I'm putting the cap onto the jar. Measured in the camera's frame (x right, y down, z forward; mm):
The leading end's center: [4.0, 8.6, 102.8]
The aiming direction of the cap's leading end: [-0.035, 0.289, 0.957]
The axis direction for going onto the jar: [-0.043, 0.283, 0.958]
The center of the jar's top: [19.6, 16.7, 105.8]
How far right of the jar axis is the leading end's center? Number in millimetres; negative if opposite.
-15.7

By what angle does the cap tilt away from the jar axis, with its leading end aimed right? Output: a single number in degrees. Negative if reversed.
0.5

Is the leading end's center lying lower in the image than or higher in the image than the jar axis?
Higher
